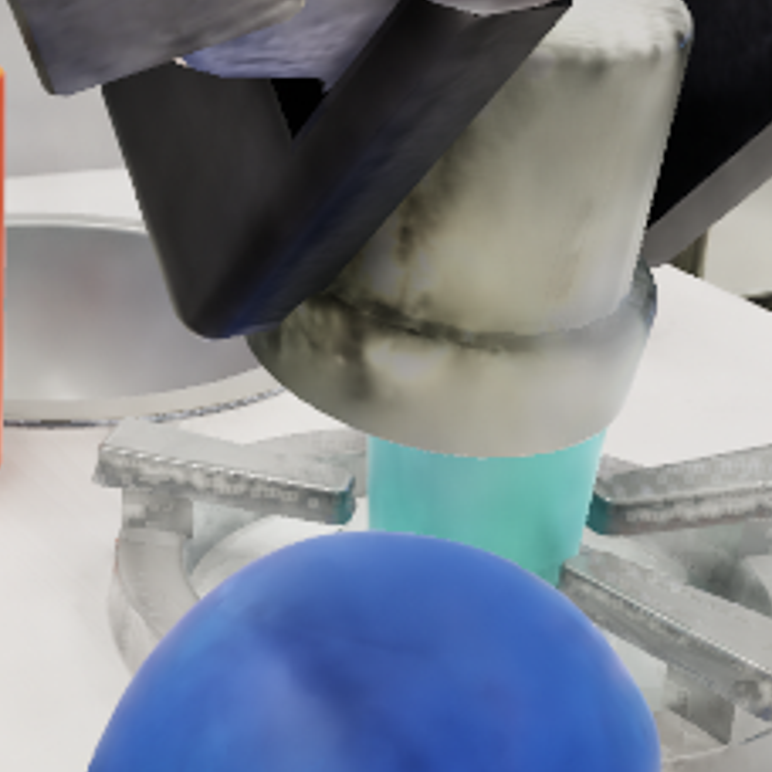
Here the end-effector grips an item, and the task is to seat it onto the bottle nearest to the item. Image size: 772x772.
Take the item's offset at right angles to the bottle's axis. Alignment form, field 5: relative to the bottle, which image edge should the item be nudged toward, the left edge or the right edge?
Left edge
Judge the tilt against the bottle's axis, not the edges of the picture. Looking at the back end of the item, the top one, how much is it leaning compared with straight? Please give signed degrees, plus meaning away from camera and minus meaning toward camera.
-11°
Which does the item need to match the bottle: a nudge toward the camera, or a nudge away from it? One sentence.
It needs a nudge away from the camera.
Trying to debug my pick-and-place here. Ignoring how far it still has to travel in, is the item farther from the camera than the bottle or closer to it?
Closer
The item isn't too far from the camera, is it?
No, it isn't.
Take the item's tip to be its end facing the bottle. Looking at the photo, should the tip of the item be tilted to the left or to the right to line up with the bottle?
To the right.
